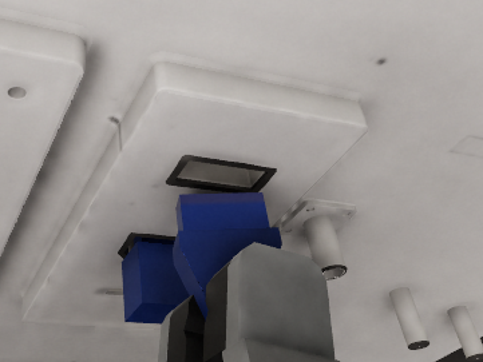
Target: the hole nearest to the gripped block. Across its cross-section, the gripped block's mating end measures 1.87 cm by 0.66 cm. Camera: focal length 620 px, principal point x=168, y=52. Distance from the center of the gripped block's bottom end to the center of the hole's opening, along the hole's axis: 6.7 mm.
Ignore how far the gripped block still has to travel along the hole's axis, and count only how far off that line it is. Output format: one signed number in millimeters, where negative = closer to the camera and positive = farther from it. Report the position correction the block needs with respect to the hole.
1.2

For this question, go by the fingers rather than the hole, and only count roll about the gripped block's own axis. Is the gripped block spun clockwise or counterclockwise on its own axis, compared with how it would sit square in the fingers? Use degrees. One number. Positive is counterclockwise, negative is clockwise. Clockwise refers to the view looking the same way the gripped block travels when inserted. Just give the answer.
+15.7

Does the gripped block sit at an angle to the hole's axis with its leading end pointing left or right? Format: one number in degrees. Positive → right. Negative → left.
+1.5

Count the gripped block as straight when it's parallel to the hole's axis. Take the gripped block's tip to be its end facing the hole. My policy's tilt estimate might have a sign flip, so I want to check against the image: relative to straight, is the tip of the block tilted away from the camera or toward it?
The tip is tilted toward the camera.

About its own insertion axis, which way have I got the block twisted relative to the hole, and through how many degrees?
Counterclockwise, through 16.0 degrees.
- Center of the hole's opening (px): x=221, y=176
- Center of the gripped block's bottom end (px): x=218, y=200
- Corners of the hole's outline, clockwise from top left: x=189, y=160, x=268, y=172, x=251, y=191, x=174, y=180
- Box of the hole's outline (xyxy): [174, 160, 268, 191]
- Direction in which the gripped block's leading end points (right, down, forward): [-0.09, -0.76, 0.64]
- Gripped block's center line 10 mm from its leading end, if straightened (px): x=226, y=242
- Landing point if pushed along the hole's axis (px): x=214, y=174
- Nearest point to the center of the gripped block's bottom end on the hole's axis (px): x=226, y=201
